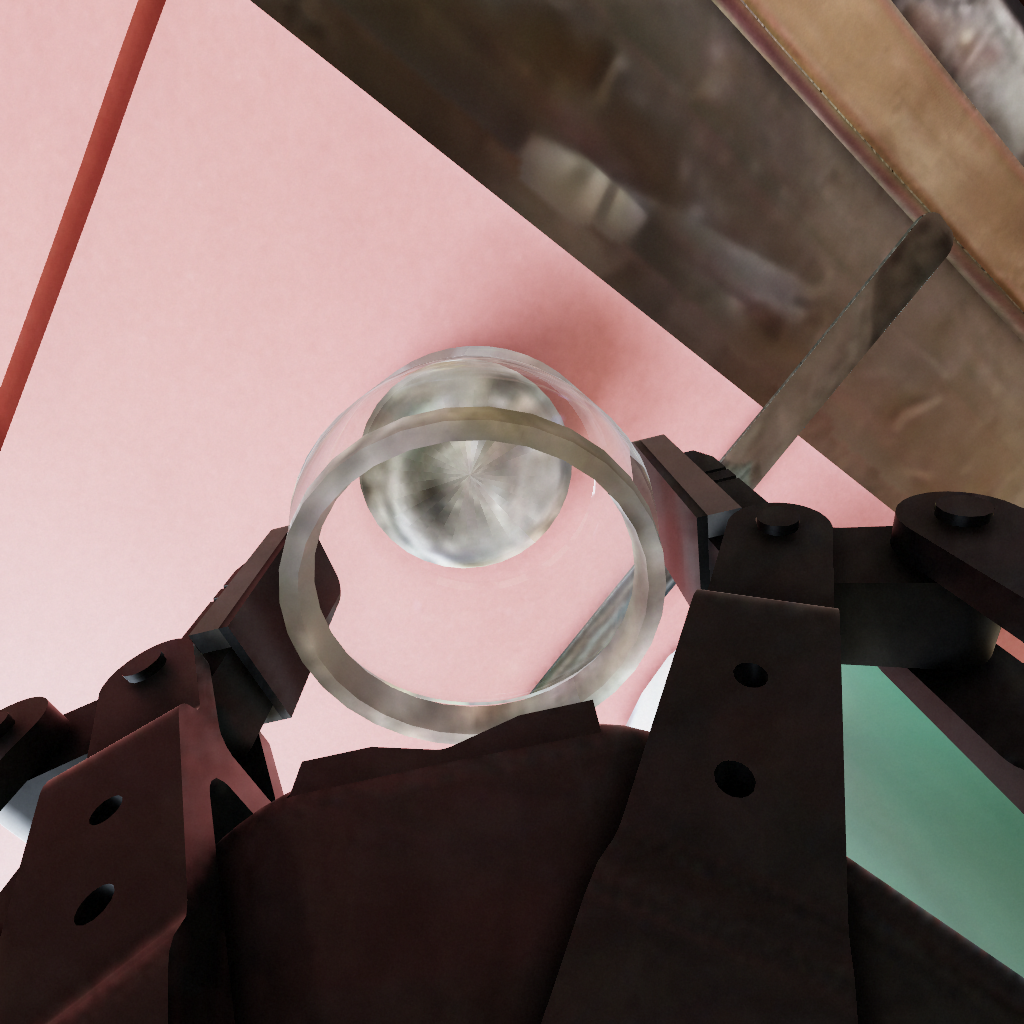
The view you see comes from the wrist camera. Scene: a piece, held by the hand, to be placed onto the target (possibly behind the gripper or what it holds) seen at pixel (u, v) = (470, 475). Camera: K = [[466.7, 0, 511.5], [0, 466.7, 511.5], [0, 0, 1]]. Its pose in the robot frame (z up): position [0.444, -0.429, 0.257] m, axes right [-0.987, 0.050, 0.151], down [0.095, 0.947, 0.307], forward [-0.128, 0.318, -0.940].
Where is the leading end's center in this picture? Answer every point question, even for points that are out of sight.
[479, 481]
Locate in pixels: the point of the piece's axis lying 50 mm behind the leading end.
[478, 569]
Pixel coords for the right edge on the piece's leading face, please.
[599, 481]
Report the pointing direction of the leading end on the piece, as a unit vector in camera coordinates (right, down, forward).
[-0.06, -0.40, 0.91]
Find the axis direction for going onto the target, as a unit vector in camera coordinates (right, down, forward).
[-0.15, -0.31, 0.94]
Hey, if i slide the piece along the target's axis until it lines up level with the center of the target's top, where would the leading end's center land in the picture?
[476, 472]
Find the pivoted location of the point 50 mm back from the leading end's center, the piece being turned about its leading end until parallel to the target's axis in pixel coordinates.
[501, 545]
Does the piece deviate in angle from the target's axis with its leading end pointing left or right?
right
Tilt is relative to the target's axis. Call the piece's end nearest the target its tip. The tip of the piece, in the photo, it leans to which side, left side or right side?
right
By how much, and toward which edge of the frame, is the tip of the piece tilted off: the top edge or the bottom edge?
5.7° toward the top edge
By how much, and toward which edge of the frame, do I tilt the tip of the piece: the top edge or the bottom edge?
5.7° toward the bottom edge
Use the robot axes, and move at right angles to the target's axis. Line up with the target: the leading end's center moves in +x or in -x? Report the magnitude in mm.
+x, 1.8 mm
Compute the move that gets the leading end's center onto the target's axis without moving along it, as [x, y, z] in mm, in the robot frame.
[1.8, 0.8, 0.0]
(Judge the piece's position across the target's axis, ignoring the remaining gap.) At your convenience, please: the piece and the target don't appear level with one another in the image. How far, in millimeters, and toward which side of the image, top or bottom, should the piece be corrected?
Toward the bottom, 0.9 mm
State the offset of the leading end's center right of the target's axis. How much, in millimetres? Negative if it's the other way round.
1.8
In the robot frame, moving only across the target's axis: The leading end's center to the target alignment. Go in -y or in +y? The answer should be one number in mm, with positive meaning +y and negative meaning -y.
0.8
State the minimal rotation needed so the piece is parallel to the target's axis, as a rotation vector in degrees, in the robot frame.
[5, -6, 0]
